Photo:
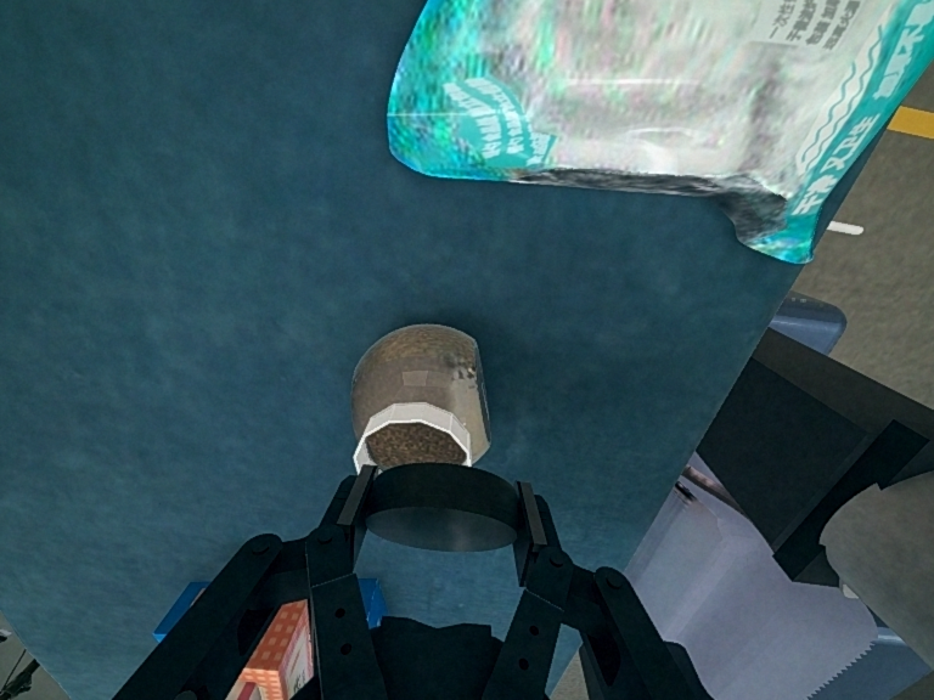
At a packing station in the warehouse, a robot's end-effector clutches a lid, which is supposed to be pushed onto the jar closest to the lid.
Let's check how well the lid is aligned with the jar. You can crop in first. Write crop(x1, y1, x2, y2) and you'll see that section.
crop(280, 310, 640, 670)
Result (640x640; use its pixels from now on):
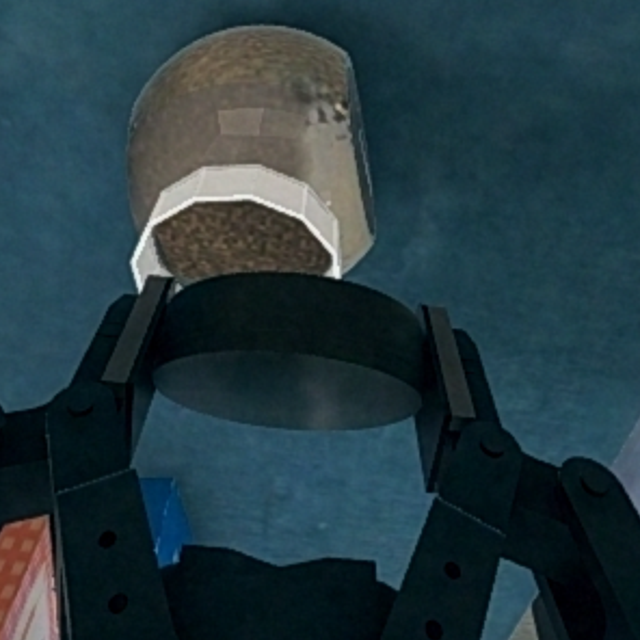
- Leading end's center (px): [294, 325]
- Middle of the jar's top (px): [237, 278]
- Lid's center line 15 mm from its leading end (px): [287, 388]
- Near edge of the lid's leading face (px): [309, 272]
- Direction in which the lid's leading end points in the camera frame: [0.06, -0.74, 0.67]
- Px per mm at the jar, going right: 3.6
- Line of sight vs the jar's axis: 46 degrees
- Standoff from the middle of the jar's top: 13.9 mm
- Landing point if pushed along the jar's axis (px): [298, 284]
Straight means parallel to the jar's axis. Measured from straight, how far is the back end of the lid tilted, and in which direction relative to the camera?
21°, away from the camera
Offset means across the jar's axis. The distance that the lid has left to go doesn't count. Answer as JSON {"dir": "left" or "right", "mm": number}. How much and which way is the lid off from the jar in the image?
{"dir": "right", "mm": 17.0}
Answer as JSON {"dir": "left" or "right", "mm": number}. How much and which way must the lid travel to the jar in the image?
{"dir": "left", "mm": 17.0}
